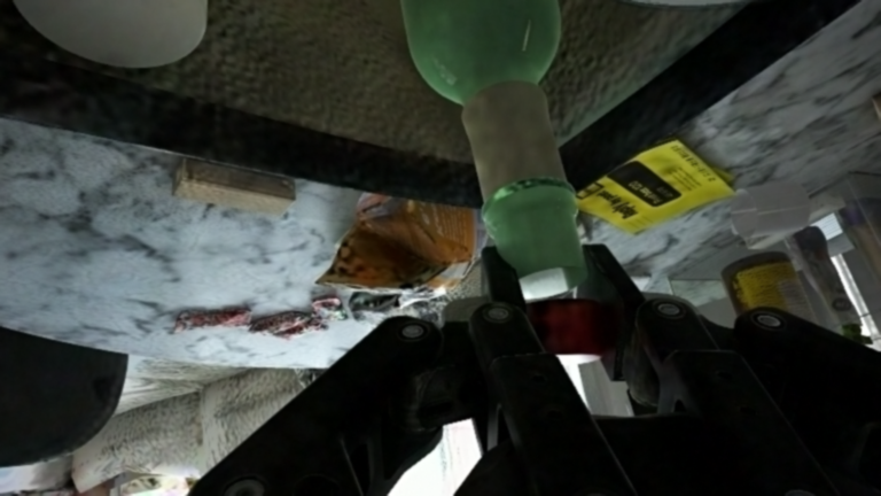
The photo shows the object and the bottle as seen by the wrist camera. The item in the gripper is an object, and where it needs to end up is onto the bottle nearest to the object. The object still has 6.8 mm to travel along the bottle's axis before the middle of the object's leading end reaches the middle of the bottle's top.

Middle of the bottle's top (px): [547, 284]
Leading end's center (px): [553, 308]
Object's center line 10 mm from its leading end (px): [557, 347]
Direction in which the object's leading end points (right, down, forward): [-0.05, -0.95, 0.32]
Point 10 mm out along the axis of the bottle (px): [556, 320]
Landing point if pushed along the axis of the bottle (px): [547, 284]
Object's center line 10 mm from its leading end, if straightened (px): [562, 346]
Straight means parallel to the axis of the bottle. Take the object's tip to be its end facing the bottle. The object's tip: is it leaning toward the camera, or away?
toward
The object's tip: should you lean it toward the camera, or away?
away
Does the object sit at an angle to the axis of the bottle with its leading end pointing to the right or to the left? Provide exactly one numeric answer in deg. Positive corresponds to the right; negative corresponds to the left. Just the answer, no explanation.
+7.2
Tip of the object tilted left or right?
Right
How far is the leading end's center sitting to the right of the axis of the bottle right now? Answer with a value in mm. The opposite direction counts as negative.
-0.1
